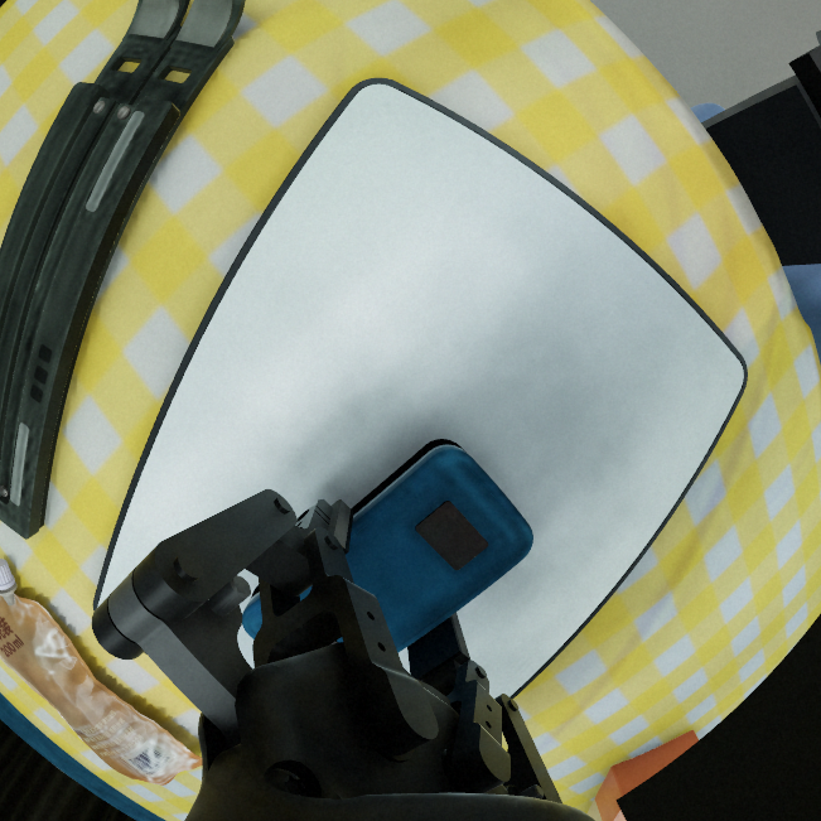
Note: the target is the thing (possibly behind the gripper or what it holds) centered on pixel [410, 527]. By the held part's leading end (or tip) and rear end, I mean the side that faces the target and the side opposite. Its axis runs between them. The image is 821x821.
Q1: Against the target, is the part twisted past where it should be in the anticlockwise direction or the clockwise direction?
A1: clockwise
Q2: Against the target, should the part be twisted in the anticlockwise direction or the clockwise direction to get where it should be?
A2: anticlockwise
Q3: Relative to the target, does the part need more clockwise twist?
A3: No.
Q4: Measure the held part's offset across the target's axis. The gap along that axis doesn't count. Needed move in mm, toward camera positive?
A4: 14 mm
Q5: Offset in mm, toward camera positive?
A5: -14 mm
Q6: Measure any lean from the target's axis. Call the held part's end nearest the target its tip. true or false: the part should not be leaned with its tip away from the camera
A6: true
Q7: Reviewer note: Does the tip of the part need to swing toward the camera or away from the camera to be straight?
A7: The tip needs to swing 4° toward the camera.
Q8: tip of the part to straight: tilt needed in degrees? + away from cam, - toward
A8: -4°
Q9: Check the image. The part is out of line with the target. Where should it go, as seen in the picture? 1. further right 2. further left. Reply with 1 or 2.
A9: 1
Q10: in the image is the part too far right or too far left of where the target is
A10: too far left
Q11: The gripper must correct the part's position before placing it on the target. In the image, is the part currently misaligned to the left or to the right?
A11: To the left
